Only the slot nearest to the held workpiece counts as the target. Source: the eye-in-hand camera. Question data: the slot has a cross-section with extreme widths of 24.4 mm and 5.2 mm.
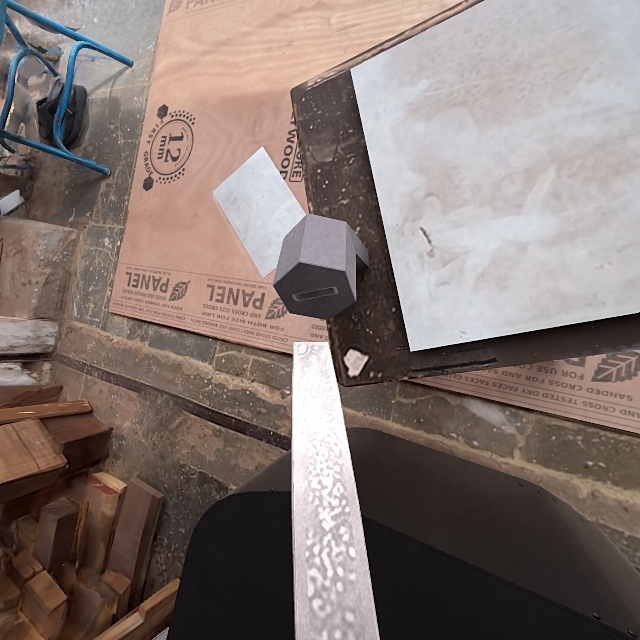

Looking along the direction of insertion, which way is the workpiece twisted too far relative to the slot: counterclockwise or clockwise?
clockwise

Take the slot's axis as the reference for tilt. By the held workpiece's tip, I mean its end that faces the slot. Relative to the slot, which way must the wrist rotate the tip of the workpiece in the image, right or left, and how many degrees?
Right, 10 degrees

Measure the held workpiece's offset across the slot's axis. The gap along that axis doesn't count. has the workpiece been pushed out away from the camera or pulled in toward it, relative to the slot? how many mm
pushed out away from the camera, 6.4 mm
